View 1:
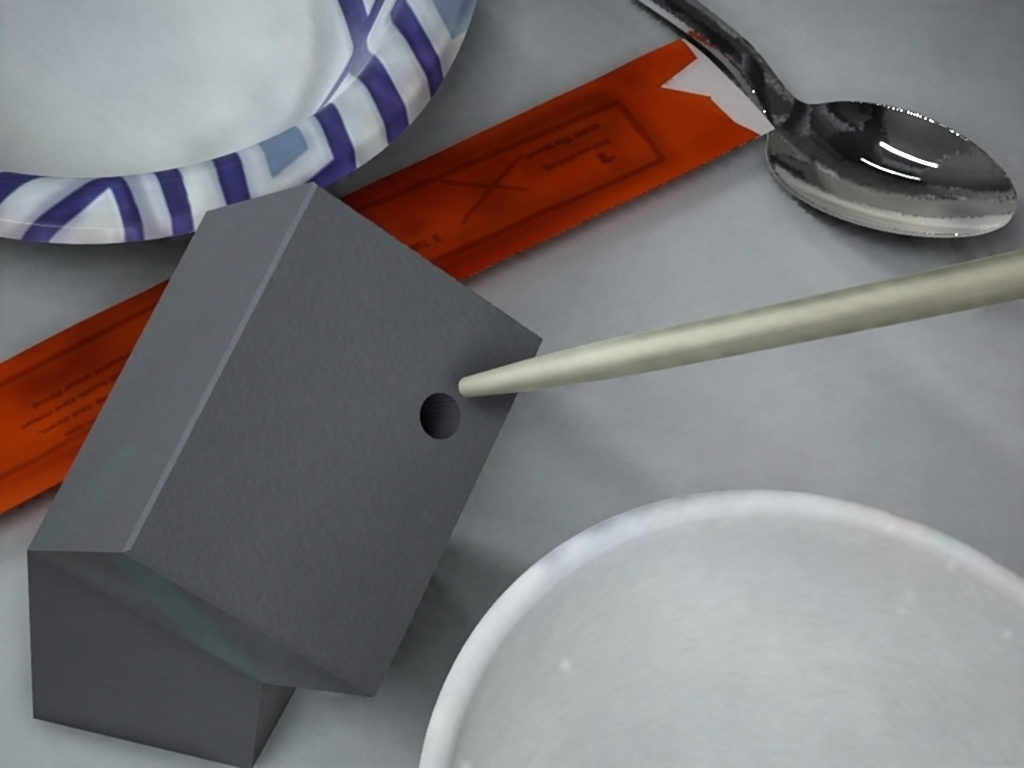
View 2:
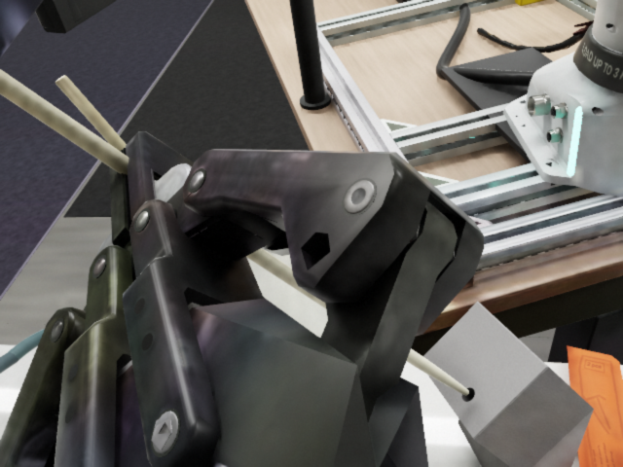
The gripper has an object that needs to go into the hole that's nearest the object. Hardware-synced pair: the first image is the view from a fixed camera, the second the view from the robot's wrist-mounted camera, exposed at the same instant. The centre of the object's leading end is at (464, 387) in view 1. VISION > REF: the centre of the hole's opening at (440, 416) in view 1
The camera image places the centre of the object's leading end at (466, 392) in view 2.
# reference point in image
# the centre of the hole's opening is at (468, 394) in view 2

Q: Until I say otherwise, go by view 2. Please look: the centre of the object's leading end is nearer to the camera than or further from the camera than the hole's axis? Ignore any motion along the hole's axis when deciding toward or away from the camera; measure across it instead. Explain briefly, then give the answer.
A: View 2: leading end at (466, 392), hole at (468, 394)
View 1: leading end at (464, 387), hole at (440, 416)
Let g be the gap along the axis, d the offset away from view 2's camera, and s the offset downward in view 2
s ≈ -0.2 mm
In view 2 it looks 0.8 mm out along the axis: 0.71 g + 0.71 d = 0.8
In view 1 it looks -3.6 mm across the axis (down is positive): 0.91 d + 0.4 s = -3.6
Solving: g = 5.0 mm, d = -3.9 mm
Answer: Nearer
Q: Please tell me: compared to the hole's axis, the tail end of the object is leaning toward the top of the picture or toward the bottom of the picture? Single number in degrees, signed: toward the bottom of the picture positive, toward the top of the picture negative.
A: 3
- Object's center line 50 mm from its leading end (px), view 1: (702, 336)
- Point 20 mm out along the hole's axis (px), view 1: (514, 410)
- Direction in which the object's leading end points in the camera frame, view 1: [-0.59, 0.13, 0.80]
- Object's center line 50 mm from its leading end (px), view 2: (392, 343)
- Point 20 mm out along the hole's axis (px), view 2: (440, 371)
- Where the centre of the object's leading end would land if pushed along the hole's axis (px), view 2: (473, 398)
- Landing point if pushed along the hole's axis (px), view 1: (446, 389)
